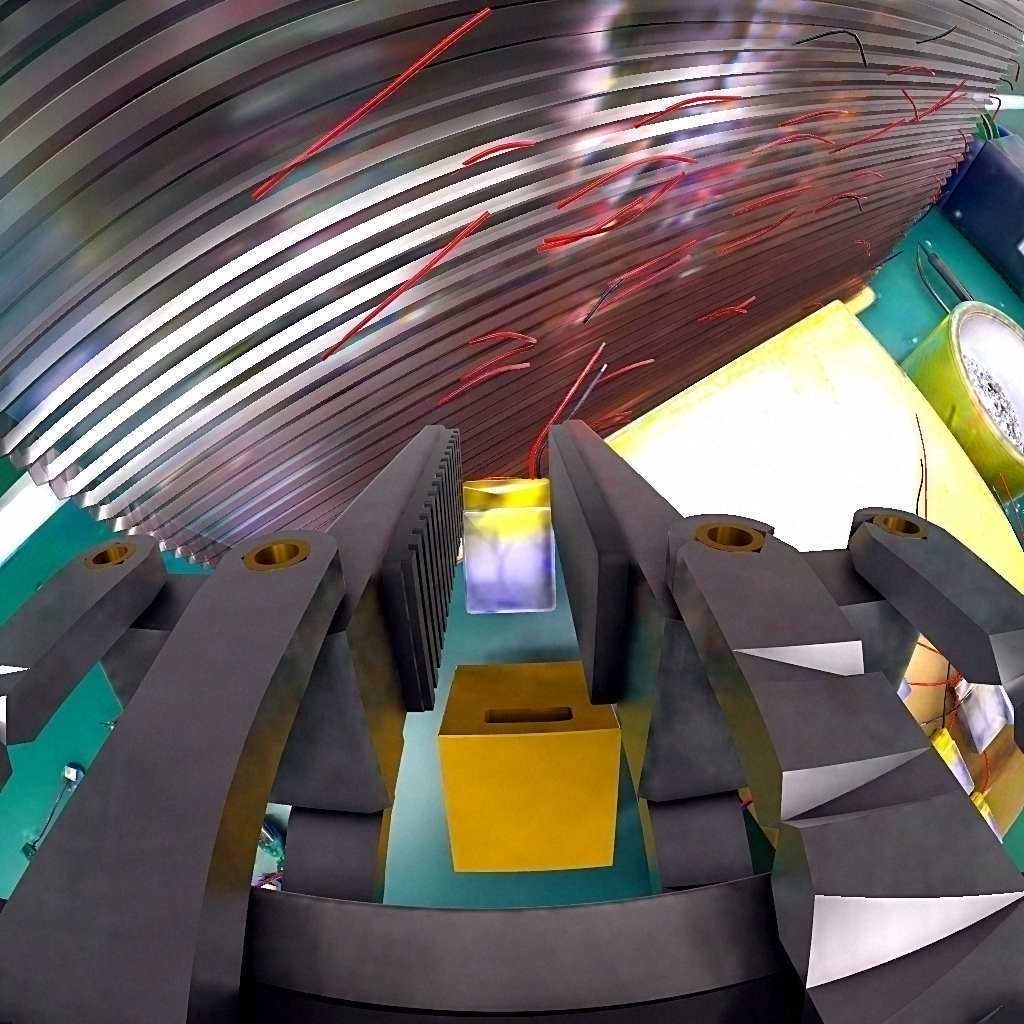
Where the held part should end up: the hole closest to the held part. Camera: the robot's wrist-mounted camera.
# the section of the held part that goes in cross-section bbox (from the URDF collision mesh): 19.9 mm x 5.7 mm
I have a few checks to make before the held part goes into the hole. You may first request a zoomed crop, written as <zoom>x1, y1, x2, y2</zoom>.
<zoom>220, 250, 710, 740</zoom>
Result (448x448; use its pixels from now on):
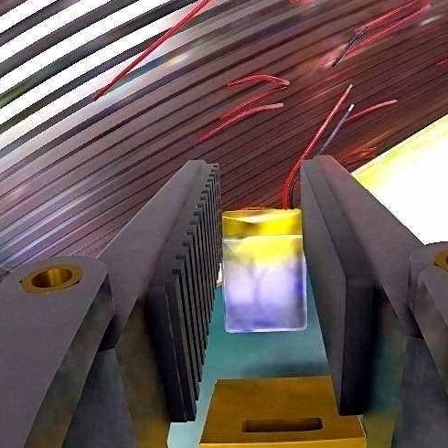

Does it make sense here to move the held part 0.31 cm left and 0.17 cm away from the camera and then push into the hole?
No. That move goes the wrong way. Move the held part 0.31 cm right and 0.17 cm away from the camera. Then slide it straight in.

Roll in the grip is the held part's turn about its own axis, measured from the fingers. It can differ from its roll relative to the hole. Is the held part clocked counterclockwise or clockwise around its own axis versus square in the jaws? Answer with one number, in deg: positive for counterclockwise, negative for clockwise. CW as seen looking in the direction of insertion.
-2

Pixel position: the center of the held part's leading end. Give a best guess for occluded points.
(266,329)

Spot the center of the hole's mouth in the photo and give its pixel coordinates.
(282,425)

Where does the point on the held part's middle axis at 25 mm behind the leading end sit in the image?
(262,227)

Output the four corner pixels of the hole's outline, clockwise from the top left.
(242,420), (320,417), (323,430), (241,433)

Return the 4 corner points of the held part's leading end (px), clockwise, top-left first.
(226,327), (306,324), (307,331), (224,333)

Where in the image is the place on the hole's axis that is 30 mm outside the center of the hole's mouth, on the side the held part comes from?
(278,319)

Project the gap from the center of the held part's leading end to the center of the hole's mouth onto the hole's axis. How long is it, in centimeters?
2.81 cm

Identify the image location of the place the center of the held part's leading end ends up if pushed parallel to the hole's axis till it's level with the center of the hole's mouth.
(270,429)

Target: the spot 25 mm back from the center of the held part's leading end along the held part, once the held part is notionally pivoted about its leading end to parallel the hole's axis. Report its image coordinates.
(261,227)

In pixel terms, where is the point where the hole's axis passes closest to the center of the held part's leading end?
(278,326)

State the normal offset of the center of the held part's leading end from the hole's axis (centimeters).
0.36 cm
